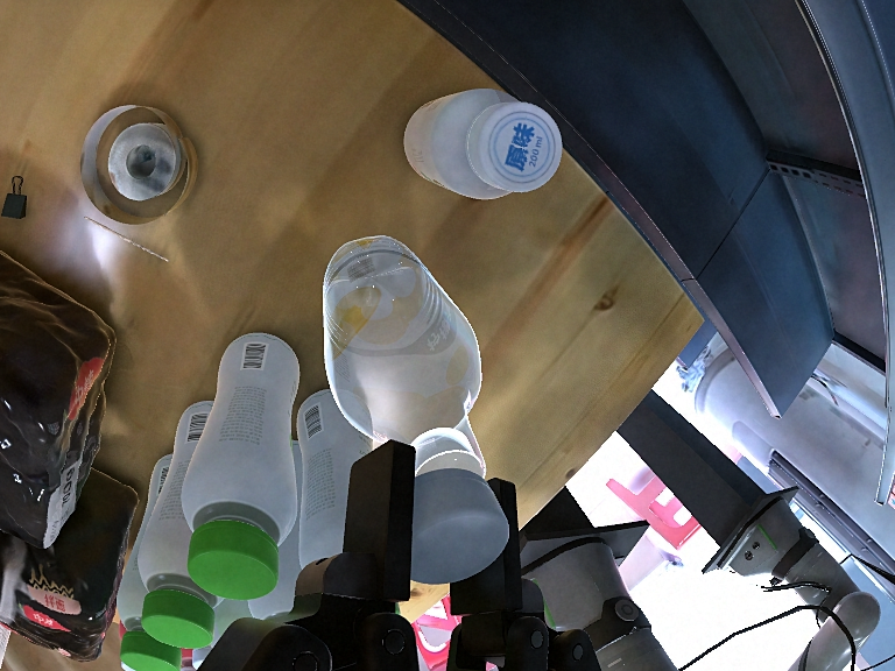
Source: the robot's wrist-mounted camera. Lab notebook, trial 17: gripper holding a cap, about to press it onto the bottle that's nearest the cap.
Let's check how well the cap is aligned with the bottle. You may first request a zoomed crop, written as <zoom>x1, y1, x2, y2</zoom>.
<zoom>290, 380, 490, 580</zoom>
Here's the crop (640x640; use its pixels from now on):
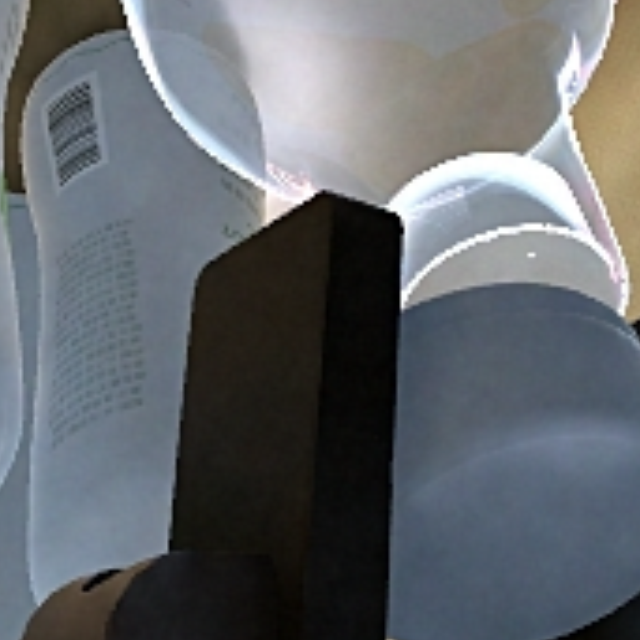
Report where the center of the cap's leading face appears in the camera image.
[474, 416]
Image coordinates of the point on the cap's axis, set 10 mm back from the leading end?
[510, 503]
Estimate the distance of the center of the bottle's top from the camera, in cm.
13.6 cm
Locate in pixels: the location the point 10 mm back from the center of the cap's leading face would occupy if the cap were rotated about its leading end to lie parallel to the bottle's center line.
[507, 507]
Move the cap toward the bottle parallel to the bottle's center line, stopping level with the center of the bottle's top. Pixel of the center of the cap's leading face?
[427, 283]
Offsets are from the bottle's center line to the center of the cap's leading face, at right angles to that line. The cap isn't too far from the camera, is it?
No, it isn't.
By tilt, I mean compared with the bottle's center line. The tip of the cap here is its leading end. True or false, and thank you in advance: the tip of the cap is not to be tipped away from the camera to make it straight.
True
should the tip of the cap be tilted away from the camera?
no
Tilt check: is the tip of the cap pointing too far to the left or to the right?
left
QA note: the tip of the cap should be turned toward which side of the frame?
Right
